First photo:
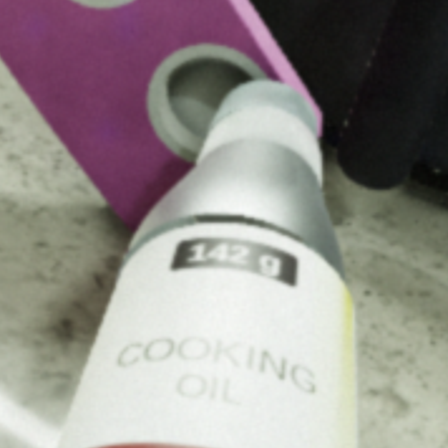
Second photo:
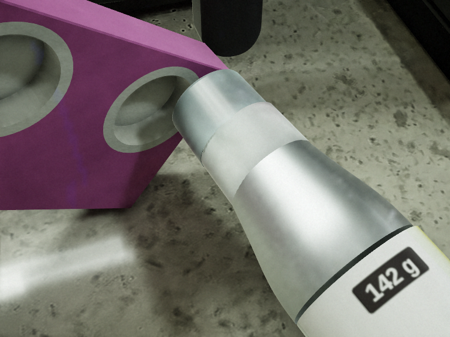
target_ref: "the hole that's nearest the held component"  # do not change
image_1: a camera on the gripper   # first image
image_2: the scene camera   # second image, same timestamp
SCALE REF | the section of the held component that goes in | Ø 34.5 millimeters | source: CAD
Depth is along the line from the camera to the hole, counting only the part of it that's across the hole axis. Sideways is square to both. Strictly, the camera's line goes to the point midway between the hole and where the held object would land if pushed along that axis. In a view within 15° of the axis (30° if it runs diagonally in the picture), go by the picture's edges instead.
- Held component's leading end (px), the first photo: (267, 125)
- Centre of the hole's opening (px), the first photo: (211, 108)
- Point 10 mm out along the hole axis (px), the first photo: (206, 120)
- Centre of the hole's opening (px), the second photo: (154, 111)
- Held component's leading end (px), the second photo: (205, 99)
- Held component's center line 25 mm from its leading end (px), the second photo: (242, 142)
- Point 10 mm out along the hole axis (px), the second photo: (167, 128)
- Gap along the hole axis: 0.80 cm
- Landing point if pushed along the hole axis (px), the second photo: (194, 86)
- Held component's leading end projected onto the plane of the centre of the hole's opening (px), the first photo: (269, 115)
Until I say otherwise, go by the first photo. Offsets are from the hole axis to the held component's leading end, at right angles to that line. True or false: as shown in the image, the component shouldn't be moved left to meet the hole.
False
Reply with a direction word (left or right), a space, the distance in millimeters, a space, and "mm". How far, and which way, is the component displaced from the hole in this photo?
right 19.3 mm
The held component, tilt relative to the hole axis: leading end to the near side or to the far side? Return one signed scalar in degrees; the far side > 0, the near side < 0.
-3
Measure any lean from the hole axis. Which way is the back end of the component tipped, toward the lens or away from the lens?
Away from the lens
